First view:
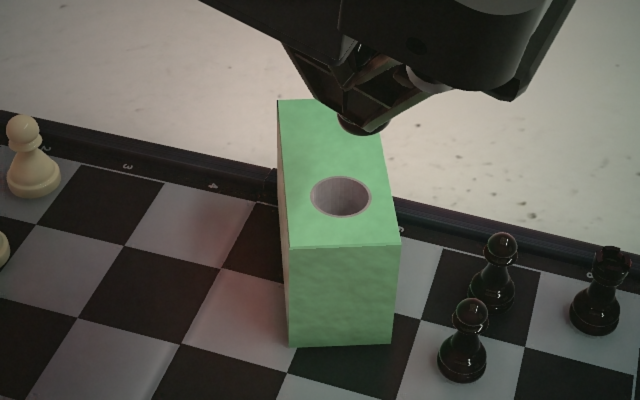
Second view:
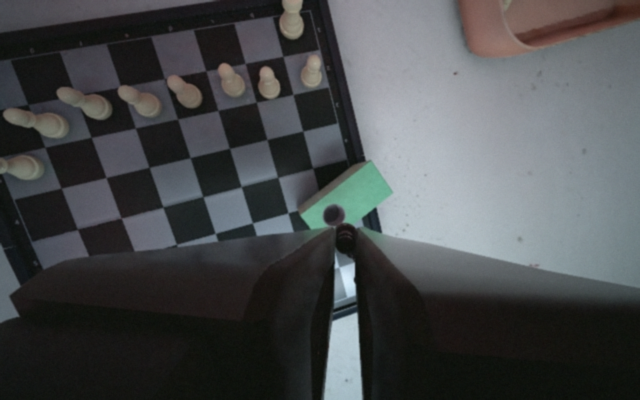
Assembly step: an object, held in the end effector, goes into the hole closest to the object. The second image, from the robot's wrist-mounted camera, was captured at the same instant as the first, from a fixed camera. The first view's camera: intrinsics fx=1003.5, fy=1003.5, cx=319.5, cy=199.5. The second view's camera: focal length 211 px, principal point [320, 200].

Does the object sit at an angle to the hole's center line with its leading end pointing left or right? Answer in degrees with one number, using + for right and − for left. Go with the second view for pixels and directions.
+15.1
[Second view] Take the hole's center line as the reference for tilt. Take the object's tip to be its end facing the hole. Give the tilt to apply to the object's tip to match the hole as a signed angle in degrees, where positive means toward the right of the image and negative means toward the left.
-15.1°
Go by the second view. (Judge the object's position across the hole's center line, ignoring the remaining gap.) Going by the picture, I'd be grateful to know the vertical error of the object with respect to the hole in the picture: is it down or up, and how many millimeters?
Down, 5.3 mm
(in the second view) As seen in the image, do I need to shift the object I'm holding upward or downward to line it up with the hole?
upward
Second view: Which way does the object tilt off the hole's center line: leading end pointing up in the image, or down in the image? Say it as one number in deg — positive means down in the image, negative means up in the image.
+2.4
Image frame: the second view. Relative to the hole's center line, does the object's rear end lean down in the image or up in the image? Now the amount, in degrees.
Up, 2.4°
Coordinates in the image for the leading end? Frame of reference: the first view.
[365, 115]
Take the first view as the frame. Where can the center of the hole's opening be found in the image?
[340, 196]
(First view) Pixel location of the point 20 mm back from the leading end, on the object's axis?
[353, 51]
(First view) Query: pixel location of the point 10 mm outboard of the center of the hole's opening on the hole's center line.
[342, 164]
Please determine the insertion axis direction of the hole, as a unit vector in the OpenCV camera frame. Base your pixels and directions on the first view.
[-0.02, 0.73, 0.68]
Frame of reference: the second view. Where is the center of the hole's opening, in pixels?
[334, 215]
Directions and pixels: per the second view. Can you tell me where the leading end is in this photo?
[345, 235]
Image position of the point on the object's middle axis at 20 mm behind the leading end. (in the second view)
[345, 245]
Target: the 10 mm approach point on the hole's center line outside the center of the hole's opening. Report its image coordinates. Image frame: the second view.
[337, 218]
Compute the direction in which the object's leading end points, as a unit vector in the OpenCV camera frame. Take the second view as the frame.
[0.12, -0.04, 0.99]
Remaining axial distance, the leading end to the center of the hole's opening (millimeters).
26.9 mm
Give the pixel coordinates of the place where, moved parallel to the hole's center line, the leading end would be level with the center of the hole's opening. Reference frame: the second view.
[333, 224]
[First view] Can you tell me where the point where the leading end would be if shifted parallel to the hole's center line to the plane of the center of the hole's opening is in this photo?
[359, 205]
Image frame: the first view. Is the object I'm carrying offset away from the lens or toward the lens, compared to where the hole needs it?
It's offset toward the lens.
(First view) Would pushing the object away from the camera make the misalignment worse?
No
